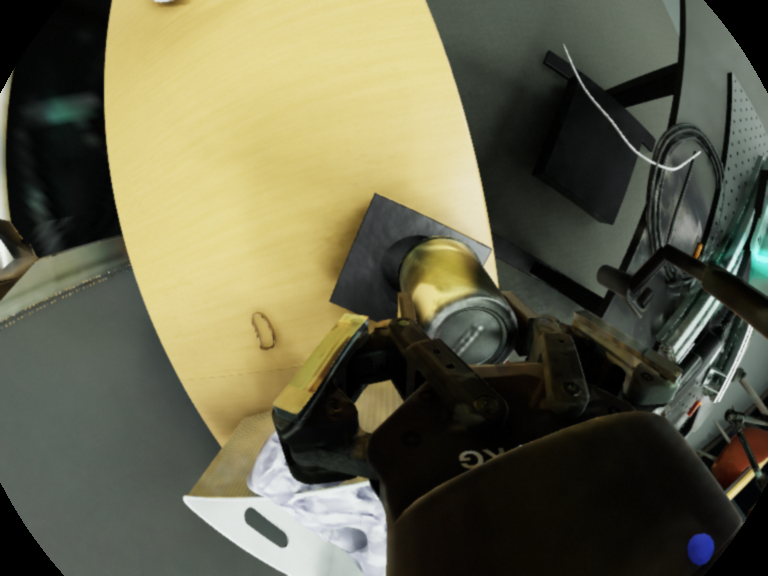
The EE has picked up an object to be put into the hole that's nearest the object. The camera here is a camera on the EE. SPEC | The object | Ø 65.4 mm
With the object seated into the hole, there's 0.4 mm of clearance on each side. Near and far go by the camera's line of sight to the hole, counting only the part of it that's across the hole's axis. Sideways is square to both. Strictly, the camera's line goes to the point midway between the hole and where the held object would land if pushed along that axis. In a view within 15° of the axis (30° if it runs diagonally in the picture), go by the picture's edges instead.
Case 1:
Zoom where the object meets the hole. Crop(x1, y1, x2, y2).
crop(350, 210, 540, 400)
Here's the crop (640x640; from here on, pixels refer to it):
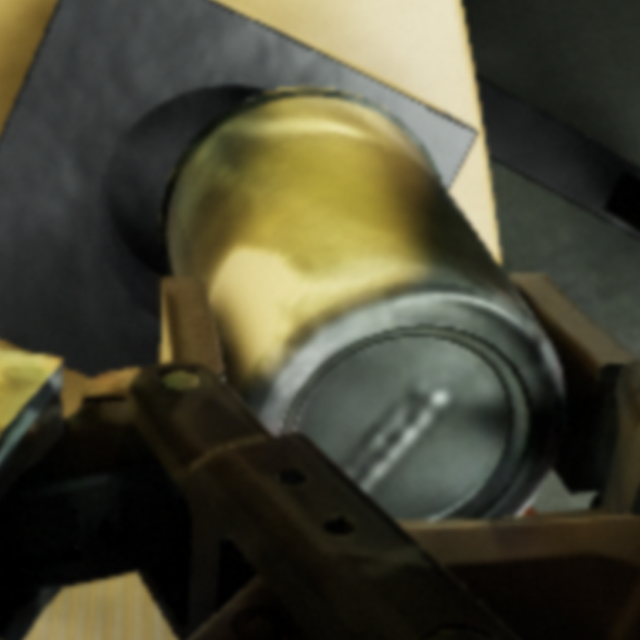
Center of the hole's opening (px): x=232, y=217
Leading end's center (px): x=306, y=229
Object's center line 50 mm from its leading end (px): x=350, y=320
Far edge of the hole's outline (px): x=275, y=335
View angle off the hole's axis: 15.4°
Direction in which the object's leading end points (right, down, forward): [0.02, -0.35, 0.94]
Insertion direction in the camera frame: [0.05, -0.30, 0.95]
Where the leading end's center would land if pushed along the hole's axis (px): x=293, y=203
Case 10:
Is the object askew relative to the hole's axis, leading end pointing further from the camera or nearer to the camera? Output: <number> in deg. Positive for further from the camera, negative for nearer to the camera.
-3.4
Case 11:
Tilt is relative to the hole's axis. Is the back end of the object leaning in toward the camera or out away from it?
away
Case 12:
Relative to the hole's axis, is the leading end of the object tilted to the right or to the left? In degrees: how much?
Left, 0.5°
